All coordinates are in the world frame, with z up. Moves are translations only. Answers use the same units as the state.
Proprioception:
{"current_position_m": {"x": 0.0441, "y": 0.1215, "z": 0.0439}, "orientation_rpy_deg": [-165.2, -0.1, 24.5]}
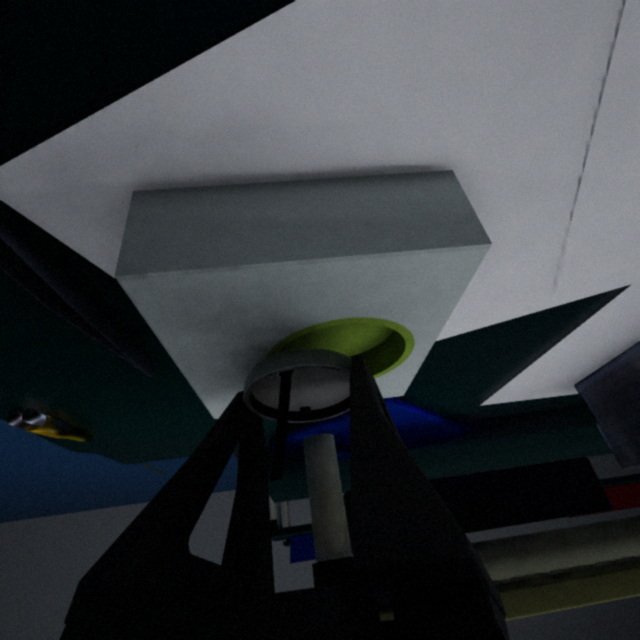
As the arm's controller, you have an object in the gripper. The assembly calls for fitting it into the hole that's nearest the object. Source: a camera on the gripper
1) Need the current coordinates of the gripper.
{"x": 0.0441, "y": 0.1215, "z": 0.0439}

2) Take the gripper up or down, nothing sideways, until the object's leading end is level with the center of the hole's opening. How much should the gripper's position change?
{"x": 0.0000, "y": 0.0000, "z": -0.0046}

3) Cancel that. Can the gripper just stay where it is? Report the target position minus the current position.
{"x": 0.0000, "y": 0.0000, "z": 0.0000}
